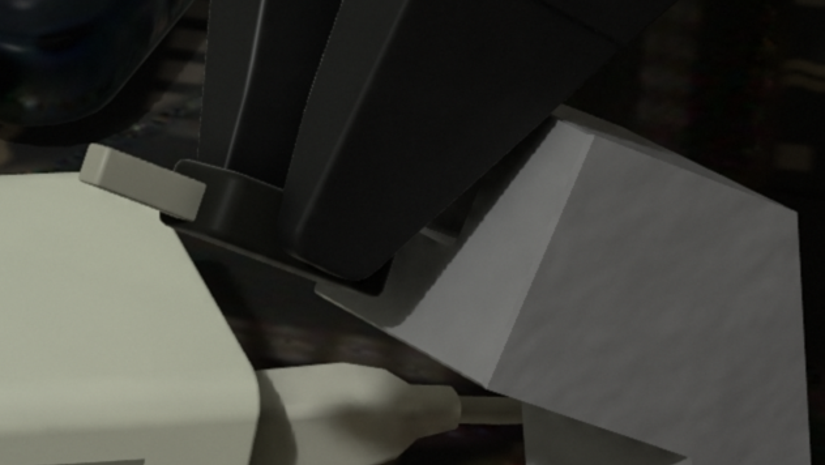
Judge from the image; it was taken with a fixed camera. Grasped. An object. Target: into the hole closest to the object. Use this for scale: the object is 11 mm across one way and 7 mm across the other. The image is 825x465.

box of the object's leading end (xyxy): [323, 220, 409, 303]
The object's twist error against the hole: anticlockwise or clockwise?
The twist error is anticlockwise.
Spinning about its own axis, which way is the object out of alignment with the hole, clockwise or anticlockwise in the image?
It's out anticlockwise.
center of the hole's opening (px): x=433, y=183
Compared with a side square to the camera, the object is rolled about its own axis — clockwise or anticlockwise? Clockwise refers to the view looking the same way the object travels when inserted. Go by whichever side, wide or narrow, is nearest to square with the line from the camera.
anticlockwise
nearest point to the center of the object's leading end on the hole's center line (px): x=389, y=167
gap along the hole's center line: 6.2 mm
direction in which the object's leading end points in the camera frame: [0.69, 0.30, 0.66]
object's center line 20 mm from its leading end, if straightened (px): x=219, y=209
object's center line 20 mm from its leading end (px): x=221, y=206
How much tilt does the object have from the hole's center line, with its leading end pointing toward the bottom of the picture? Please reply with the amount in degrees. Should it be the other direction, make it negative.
1
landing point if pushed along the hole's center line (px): x=410, y=276
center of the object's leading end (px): x=366, y=261
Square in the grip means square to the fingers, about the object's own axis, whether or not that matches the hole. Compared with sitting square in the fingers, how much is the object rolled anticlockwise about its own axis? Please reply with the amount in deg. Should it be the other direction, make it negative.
2
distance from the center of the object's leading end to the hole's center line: 10.0 mm
